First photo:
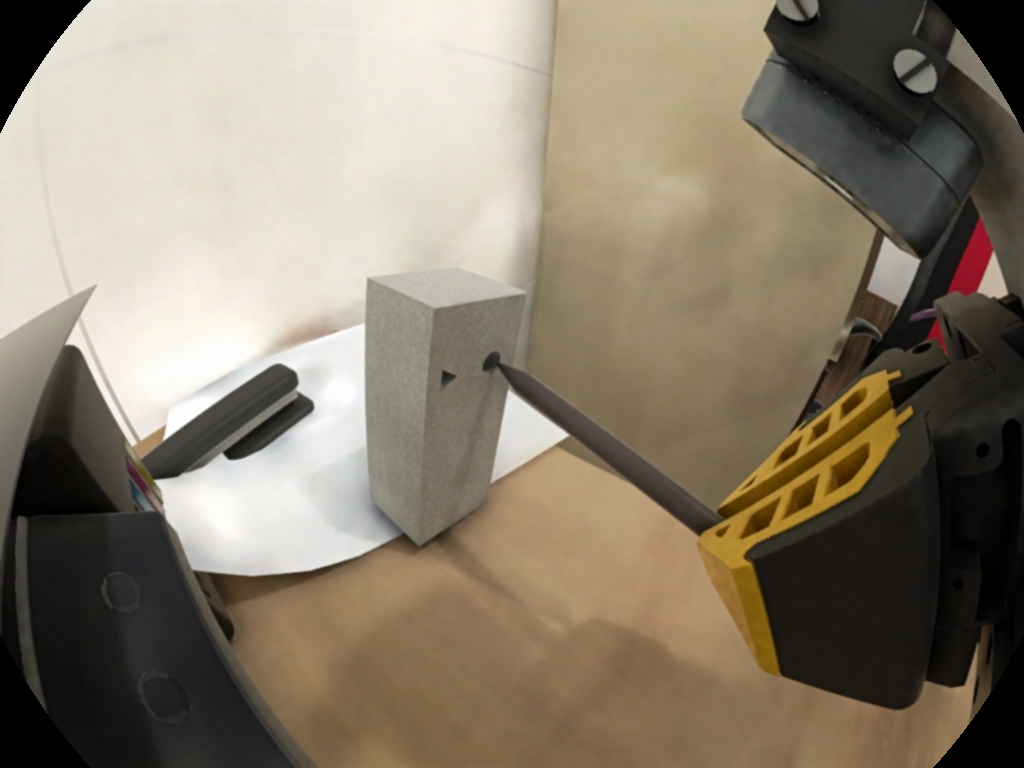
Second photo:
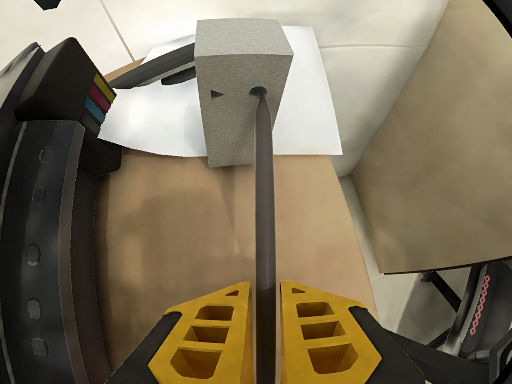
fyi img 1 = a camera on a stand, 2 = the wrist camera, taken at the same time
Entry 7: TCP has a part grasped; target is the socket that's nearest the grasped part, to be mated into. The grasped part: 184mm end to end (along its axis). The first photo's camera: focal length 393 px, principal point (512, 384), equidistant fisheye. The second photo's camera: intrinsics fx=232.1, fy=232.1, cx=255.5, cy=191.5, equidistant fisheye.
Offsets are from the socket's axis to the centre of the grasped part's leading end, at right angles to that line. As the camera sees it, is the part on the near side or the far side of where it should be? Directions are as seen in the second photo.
the far side

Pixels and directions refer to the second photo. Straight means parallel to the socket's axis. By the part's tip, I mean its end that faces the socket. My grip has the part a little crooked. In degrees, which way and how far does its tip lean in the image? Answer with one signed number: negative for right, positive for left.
-8.3°

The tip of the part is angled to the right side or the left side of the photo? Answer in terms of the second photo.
It is angled to the right side.

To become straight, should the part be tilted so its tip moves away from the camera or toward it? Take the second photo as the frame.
It should be tilted so its tip moves away from the camera.

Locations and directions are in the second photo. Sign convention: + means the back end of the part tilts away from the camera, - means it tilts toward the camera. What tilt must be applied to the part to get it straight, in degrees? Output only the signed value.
-2.8

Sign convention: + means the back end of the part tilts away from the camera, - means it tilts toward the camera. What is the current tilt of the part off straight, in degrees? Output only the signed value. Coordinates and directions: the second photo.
+2.8

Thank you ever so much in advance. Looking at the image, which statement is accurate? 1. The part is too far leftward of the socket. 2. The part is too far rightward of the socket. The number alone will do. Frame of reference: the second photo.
2
